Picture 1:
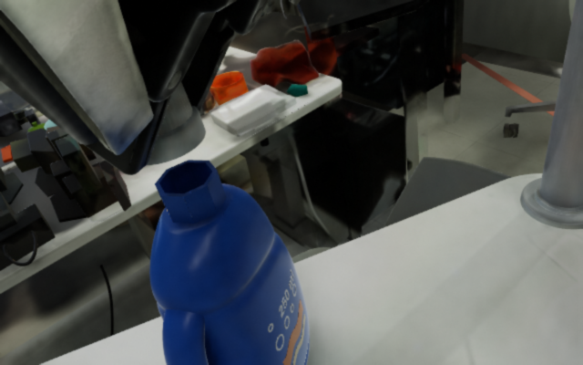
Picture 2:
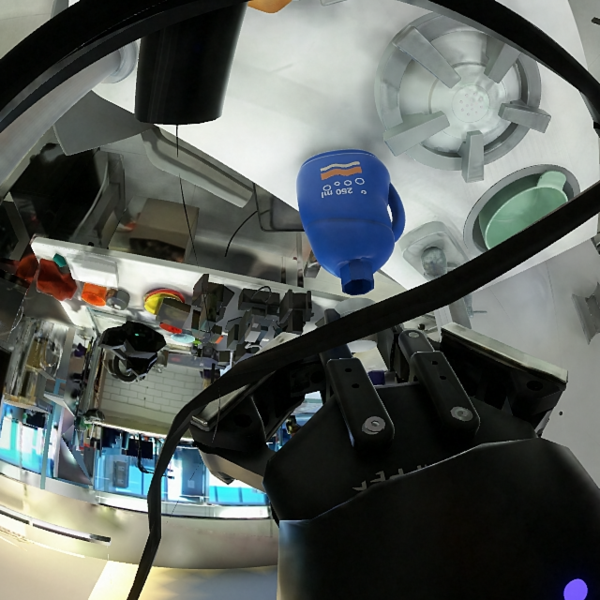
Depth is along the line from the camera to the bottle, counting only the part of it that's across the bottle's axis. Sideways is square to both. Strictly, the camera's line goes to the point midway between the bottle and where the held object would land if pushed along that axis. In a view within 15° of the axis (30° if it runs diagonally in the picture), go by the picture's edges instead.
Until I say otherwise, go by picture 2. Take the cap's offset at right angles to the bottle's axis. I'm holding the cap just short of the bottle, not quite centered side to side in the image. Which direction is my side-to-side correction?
Rightward.
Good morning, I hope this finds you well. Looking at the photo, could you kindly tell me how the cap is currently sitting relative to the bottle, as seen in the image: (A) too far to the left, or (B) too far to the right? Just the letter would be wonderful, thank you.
A
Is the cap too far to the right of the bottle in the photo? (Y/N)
N
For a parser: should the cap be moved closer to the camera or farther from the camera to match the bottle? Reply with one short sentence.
It should be moved closer to the camera.
